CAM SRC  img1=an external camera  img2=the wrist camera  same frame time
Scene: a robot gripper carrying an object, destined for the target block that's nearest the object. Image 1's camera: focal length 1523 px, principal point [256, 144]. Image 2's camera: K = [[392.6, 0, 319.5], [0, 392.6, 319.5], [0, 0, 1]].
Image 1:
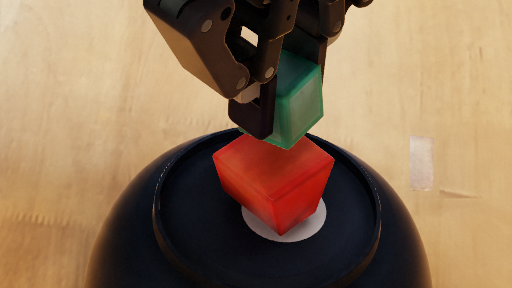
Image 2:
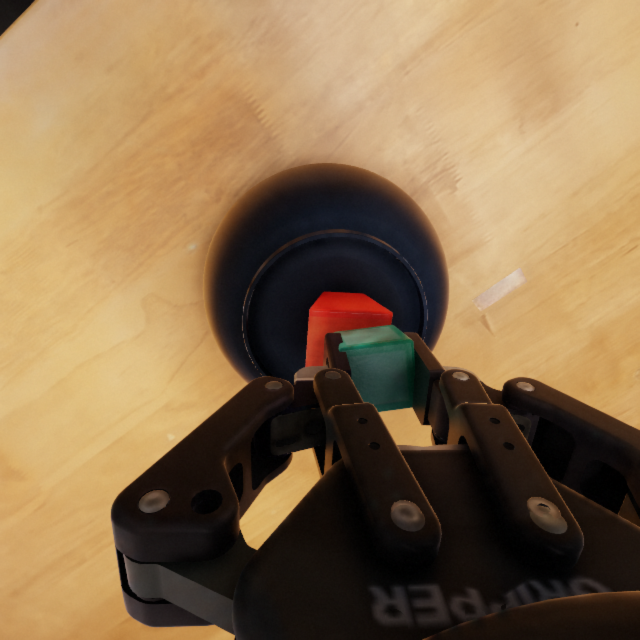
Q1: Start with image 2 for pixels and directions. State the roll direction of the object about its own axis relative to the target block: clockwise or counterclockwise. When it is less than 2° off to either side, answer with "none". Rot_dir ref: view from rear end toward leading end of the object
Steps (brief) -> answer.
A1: Across its leading end, its midline runs from [334, 361] to [396, 353]
Matched to the target block, that would run from [334, 355] to [396, 358]
So it's rolled about 10° counterclockwise
Final answer: counterclockwise
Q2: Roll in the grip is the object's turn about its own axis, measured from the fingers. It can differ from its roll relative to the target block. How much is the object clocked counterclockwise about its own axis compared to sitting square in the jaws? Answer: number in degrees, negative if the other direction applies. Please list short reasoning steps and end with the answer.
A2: Across its leading end, its midline runs from [334, 361] to [396, 353]
Square in the fingers, that would run from [334, 356] to [396, 357]
So it's rolled about 8° counterclockwise
Final answer: 8
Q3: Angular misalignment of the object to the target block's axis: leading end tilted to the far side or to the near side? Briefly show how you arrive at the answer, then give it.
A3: If it were straight, the object would be seen about 29° from end-on
It's seen about 19° from end-on
Its rear end leans 29 - 19 = 10° to the near side, so its leading end points to the far side
Final answer: far side
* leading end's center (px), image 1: [281, 123]
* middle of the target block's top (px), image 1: [273, 155]
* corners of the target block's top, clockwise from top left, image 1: [211, 153], [275, 112], [336, 158], [272, 202]
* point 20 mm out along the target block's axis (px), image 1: [277, 123]
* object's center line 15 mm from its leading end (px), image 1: [279, 96]
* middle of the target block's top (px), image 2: [348, 347]
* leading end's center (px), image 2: [365, 357]
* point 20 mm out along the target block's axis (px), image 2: [354, 367]
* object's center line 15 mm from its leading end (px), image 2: [372, 367]
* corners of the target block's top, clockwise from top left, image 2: [309, 308], [393, 312], [383, 383], [304, 381]
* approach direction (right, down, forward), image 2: [-0.07, -0.36, 0.93]
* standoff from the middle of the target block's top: 14.5 mm
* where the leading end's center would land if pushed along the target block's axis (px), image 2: [360, 343]
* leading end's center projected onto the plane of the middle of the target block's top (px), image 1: [279, 146]
